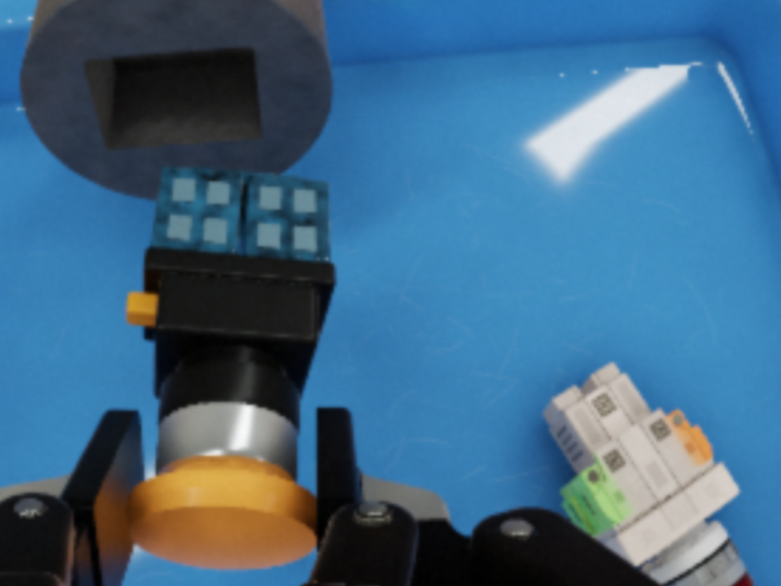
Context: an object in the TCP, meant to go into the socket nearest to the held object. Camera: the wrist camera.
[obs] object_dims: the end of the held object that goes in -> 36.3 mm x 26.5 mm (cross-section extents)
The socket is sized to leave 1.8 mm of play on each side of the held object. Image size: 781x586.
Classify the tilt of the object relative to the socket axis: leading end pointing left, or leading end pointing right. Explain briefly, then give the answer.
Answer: Leading end at [241, 194]
50 mm back along its center line: [230, 398]
If it were straight, that would be at [247, 397]
The difference has a component of 17.1 px left
At about 5.4 px/mm, that's 17.1 / 5.4 = 3.2 mm
Its tail end leans asin(3.2 / 50) = 4° that way, so its leading end points right
So: right
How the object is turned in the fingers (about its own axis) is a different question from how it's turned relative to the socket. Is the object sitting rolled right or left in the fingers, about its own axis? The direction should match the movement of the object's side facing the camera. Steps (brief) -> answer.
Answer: Across its leading end, its midline runs from [185, 189] to [296, 199]
Square in the fingers, that would run from [186, 195] to [296, 194]
So it's rolled about 9° right
So: right
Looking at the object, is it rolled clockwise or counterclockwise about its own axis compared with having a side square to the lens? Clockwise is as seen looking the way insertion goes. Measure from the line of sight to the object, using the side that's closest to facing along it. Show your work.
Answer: Across its leading end, its midline runs from [185, 189] to [296, 199]
Square to the camera, that would run from [185, 191] to [296, 198]
So it's rolled about 3° clockwise
So: clockwise
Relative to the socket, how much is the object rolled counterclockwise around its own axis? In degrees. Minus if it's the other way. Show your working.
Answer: Across its leading end, its midline runs from [185, 189] to [296, 199]
Matched to the socket, that would run from [186, 195] to [296, 193]
So it's rolled about 10° clockwise
So: -10
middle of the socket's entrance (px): [175, 100]
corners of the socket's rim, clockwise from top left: [82, 60], [253, 46], [262, 138], [106, 150]
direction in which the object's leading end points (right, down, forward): [0.01, -0.74, 0.67]
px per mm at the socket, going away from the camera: 3.0
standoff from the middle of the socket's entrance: 29.9 mm
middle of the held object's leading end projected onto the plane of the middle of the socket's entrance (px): [239, 101]
